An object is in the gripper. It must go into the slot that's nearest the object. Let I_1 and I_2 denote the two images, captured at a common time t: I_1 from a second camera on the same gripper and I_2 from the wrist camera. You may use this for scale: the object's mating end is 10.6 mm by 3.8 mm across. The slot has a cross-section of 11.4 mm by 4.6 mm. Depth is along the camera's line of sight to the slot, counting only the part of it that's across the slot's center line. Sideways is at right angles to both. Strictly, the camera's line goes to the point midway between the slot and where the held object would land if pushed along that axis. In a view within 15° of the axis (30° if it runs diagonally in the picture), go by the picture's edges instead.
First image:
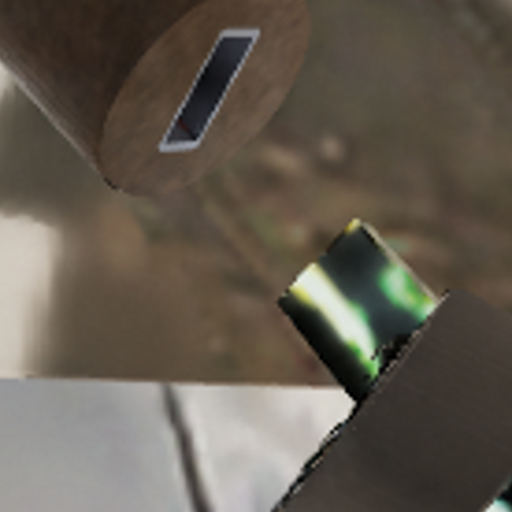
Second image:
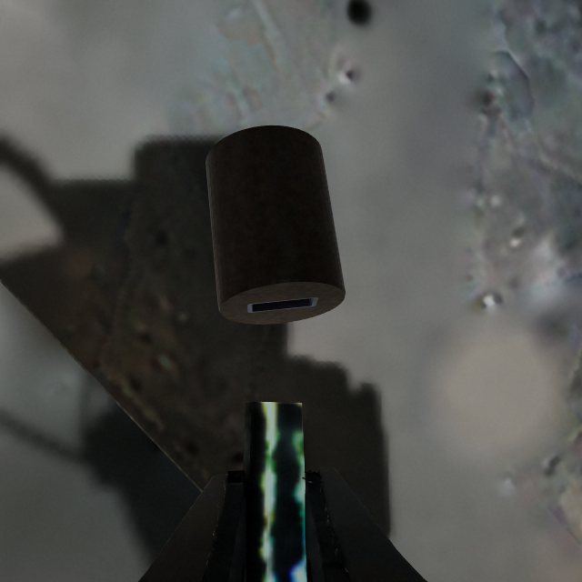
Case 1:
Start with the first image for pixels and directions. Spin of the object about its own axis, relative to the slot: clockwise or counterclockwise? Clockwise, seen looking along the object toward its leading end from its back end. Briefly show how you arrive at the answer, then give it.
Across its leading end, its midline runs from [282, 303] to [362, 220]
Matched to the slot, that would run from [291, 303] to [353, 220]
So it's rolled about 20° clockwise
Answer: clockwise

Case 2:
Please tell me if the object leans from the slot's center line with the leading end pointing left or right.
right

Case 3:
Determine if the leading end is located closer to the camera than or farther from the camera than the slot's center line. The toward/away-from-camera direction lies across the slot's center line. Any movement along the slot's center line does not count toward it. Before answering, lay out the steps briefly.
The first image: leading end at [322, 262], slot at [209, 90]
The second image: leading end at [273, 402], slot at [282, 305]
Let g be the gap along the axis, d the offset away from the first image's camera, and s the offset to the right in the first image
s ≈ -3.4 mm
In the first image it looks 16.2 mm out along the axis: 0.86 g + 0.51 d + 0.01 s = 16.2
In the second image it looks -3.7 mm across the axis (right is positive): -0.56 d + 0.83 s = -3.7
Solving: g = 17.9 mm, d = 1.6 mm
Answer: farther

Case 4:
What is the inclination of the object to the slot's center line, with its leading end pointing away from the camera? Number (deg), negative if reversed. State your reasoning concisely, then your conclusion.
If it were straight, the object would be seen about 66° from end-on
It's seen about 72° from end-on
Its back end leans 72 - 66 = 6° farther from the camera, so its leading end points closer to the camera
Answer: -6
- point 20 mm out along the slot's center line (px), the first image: [362, 243]
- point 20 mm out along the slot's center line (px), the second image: [296, 412]
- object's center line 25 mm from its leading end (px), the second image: [274, 558]
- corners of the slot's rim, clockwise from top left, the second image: [252, 304], [314, 298], [311, 306], [252, 311]
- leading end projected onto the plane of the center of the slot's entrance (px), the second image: [262, 306]
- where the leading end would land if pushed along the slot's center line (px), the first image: [188, 124]

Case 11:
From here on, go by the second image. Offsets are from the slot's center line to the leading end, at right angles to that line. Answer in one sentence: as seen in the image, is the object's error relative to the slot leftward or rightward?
Its error is leftward.

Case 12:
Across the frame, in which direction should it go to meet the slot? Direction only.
right
